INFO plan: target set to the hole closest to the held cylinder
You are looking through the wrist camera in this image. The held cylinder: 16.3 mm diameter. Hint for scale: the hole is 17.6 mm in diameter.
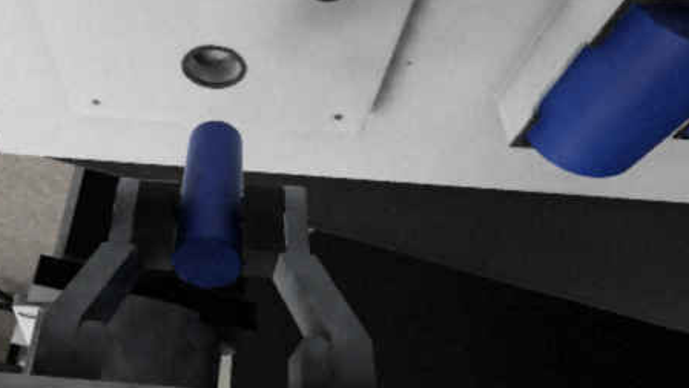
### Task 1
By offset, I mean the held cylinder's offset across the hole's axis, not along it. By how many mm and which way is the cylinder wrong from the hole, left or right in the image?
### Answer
2.6 mm right
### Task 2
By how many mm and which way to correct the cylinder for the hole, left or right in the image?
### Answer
2.6 mm left
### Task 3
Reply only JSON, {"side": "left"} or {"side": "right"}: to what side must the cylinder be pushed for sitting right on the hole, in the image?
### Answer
{"side": "left"}
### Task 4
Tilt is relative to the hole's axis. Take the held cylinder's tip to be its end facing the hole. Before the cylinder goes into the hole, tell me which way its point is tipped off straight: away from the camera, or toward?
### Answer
Away
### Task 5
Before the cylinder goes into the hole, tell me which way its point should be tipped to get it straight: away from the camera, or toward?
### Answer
Toward
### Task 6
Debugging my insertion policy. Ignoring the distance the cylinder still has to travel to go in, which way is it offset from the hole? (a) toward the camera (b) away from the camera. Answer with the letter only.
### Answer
a
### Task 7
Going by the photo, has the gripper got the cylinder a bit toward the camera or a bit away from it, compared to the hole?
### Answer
A bit toward the camera, 1.3 mm.
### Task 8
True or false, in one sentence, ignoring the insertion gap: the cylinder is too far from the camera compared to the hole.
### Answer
False, it is not too far from the camera.
